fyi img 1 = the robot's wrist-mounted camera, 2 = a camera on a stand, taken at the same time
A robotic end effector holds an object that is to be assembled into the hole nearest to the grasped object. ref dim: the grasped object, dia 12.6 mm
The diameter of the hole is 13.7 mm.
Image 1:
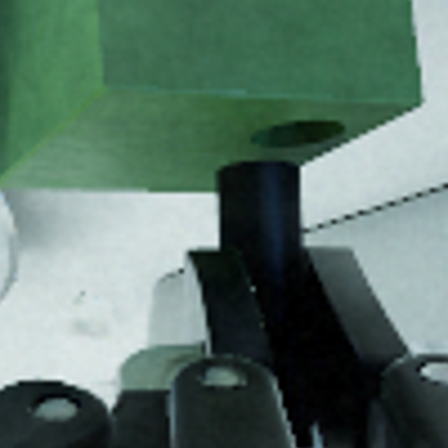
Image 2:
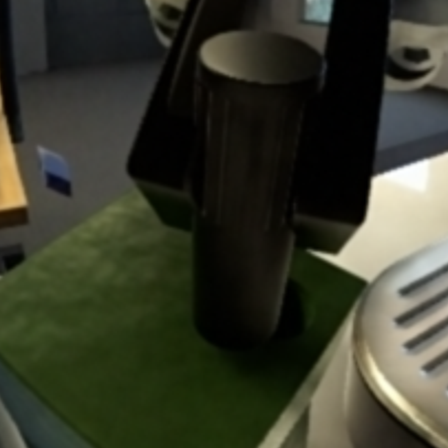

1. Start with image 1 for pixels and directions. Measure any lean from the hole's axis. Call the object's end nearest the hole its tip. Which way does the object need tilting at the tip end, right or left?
Left
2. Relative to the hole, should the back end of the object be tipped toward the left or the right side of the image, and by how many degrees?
Toward the right side, 3 degrees
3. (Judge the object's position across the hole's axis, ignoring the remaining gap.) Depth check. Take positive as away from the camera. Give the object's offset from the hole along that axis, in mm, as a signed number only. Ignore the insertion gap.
+5.3
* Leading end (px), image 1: (257, 169)
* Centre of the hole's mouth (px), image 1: (297, 134)
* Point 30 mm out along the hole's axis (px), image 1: (319, 338)
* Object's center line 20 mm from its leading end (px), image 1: (263, 301)
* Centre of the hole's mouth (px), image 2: (273, 305)
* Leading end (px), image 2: (235, 316)
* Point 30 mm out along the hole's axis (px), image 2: (313, 157)
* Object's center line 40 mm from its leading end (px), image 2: (260, 72)
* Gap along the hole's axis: 3.3 mm
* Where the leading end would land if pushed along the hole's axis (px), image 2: (232, 328)
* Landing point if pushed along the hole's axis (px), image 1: (255, 148)
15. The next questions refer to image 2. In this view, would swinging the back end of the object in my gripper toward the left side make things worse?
Yes
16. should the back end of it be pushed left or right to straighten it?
right
